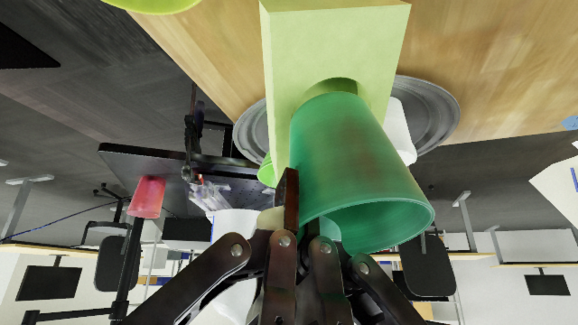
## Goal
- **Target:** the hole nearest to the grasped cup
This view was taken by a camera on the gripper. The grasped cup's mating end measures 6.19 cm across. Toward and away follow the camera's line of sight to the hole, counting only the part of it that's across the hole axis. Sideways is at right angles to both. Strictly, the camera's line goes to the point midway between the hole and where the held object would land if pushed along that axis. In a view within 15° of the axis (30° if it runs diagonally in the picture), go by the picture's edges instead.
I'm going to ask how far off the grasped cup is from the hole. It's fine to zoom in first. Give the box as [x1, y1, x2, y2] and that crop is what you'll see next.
[190, 0, 490, 300]
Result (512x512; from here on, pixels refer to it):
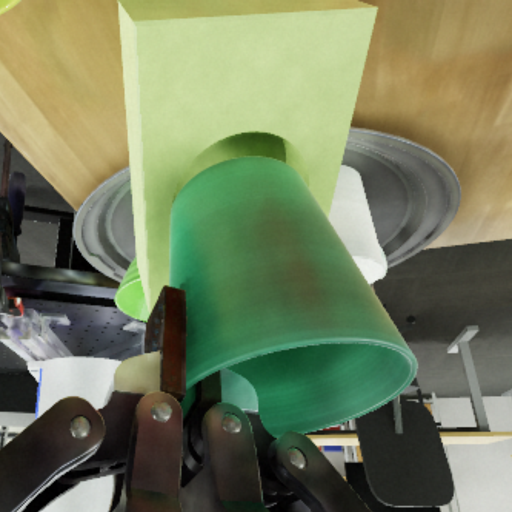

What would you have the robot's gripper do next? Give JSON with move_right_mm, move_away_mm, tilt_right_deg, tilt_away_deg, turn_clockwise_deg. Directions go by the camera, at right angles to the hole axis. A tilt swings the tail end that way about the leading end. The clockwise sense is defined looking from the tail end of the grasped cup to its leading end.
{"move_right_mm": 3.1, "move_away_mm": 7.3, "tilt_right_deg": 12, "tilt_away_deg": -10, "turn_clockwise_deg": 0}
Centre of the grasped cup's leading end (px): (237, 208)
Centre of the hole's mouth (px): (241, 201)
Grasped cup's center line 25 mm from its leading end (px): (250, 255)
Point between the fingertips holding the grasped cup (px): (179, 310)
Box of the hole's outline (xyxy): [172, 131, 309, 258]
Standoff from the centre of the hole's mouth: 12.6 mm
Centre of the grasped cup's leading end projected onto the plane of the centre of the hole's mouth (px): (228, 193)
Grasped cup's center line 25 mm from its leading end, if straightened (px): (258, 242)
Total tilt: 15.4°
